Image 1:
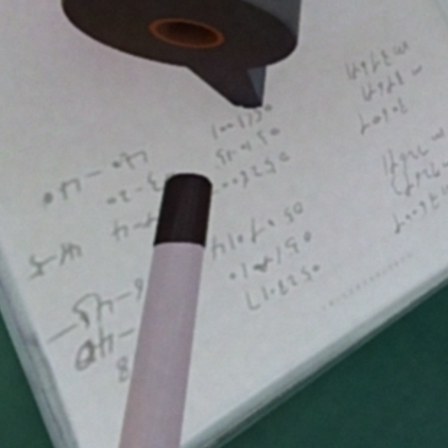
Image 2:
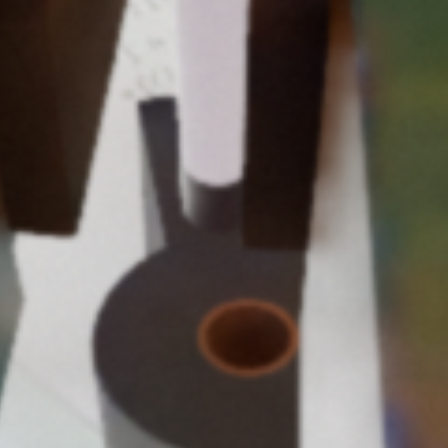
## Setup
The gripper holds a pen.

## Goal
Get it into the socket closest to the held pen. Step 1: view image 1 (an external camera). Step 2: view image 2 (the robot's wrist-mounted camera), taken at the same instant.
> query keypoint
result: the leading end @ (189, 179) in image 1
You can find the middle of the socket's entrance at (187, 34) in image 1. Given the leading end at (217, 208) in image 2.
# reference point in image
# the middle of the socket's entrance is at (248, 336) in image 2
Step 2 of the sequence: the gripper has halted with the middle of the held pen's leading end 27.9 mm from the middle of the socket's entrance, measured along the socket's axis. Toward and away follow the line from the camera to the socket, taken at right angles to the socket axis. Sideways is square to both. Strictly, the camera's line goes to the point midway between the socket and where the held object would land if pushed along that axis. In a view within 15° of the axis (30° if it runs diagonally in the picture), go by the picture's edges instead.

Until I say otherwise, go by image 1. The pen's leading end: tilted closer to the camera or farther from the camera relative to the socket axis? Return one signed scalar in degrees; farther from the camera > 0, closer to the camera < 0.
13

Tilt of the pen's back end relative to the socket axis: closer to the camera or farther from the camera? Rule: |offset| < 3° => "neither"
Closer

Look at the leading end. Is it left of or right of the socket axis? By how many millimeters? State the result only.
4.3 mm right
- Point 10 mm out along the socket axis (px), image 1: (179, 82)
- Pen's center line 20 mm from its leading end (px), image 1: (171, 299)
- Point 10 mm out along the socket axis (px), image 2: (250, 294)
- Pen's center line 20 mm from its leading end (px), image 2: (216, 115)
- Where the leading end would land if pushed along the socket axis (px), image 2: (216, 338)
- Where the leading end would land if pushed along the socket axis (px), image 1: (210, 36)

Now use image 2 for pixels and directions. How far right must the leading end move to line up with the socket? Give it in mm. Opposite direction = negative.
4.3
